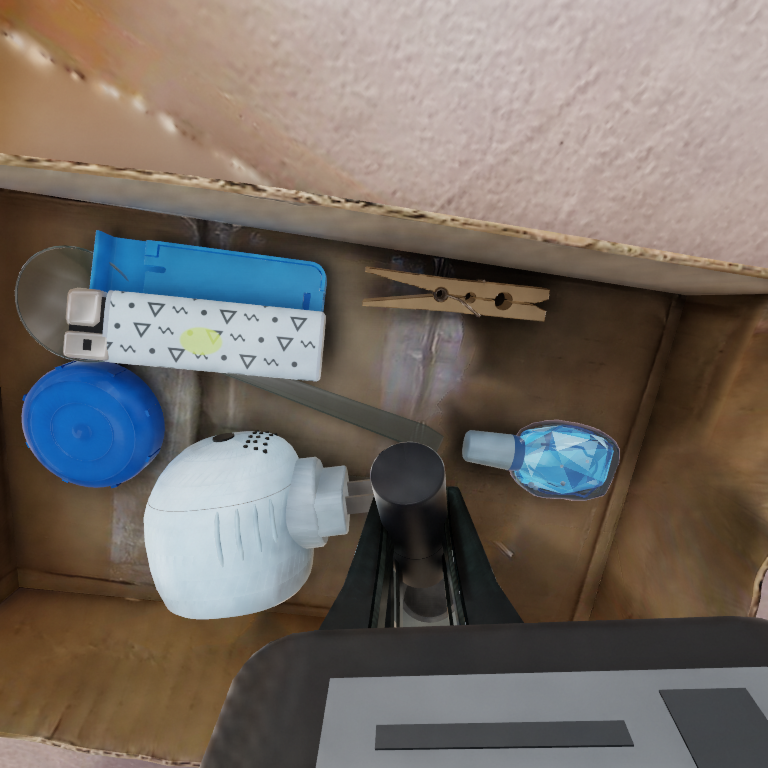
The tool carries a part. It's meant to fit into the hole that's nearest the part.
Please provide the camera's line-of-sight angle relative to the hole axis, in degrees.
20

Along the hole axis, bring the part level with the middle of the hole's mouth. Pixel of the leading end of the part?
[424, 582]

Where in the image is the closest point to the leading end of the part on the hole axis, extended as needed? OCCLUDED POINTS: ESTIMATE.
[425, 565]

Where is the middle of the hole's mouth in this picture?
[428, 587]

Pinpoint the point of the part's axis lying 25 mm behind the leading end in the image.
[415, 522]

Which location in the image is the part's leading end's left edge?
[392, 563]

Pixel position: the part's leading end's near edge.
[424, 589]

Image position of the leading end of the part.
[420, 560]

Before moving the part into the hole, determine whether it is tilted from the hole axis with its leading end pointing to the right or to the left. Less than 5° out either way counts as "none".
none

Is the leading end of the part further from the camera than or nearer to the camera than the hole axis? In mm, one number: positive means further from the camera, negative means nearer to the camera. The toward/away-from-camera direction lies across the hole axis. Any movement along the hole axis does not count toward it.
+1.9

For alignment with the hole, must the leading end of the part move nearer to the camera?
yes

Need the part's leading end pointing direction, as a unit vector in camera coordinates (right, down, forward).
[0.12, 0.68, 0.73]

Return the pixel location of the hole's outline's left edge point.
[401, 591]
